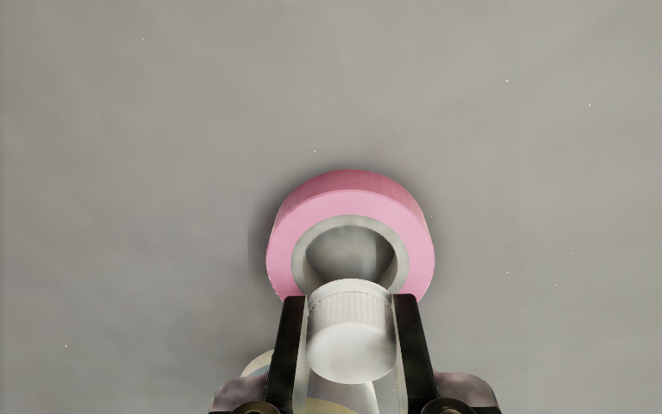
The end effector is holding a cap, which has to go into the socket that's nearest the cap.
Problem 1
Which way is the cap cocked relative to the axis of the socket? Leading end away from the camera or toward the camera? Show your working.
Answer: Leading end at [350, 311]
10 mm back along its center line: [351, 338]
If it were straight, that would be at [351, 334]
The difference has a component of 3.6 px away from the camera
At about 2.72 px/mm, that's 3.6 / 2.72 = 1.3 mm
Its tail end leans asin(1.3 / 10) = 7° that way, so its leading end points toward the camera
=> Toward
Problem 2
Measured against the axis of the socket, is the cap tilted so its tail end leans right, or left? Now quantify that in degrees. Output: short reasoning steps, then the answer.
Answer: Leading end at [350, 311]
10 mm back along its center line: [351, 338]
If it were straight, that would be at [351, 334]
The difference has a component of 0.4 px right
At about 3.59 px/mm, that's 0.4 / 3.59 = 0.1 mm
Its tail end leans asin(0.1 / 10) = 1° that way, so its leading end points left
=> Right, 1 degree
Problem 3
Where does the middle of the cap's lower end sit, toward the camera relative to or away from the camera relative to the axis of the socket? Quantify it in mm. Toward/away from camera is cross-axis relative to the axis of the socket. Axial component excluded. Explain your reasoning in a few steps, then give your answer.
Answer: Leading end at [350, 311], socket at [349, 266]
Gap along the axis ≈ 9.8 mm
Pushed straight in, it lands at [350, 290]
Its miss has a component of 24.1 px away from the camera
Scale that way ≈ 2.62 px/mm
Offset = 24.1 / 2.62 = 9.2 mm
=> Away, 9.2 mm
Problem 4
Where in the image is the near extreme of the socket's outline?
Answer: [349, 225]
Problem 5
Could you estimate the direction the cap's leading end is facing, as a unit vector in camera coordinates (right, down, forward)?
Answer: [0.02, -0.57, 0.82]
